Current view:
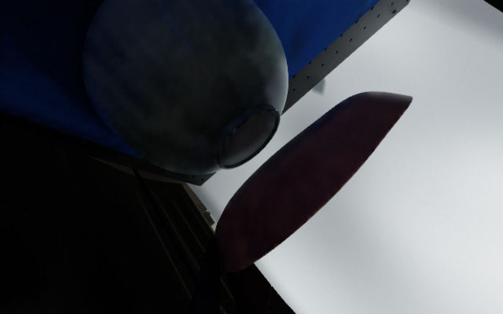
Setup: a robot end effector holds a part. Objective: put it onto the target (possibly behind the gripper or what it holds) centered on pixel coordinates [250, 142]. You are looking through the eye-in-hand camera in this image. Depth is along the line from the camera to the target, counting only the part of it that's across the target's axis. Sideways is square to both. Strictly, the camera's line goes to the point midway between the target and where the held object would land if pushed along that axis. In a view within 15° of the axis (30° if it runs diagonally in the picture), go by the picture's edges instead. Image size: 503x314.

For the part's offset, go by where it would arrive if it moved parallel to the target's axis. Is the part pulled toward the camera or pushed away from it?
pushed

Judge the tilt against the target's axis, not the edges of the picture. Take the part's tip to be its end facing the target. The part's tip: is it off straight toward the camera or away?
Toward, by 9°.

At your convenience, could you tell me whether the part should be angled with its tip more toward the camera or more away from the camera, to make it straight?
Away

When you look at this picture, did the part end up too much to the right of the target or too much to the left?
right

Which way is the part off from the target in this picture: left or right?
right

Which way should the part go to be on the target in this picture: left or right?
left
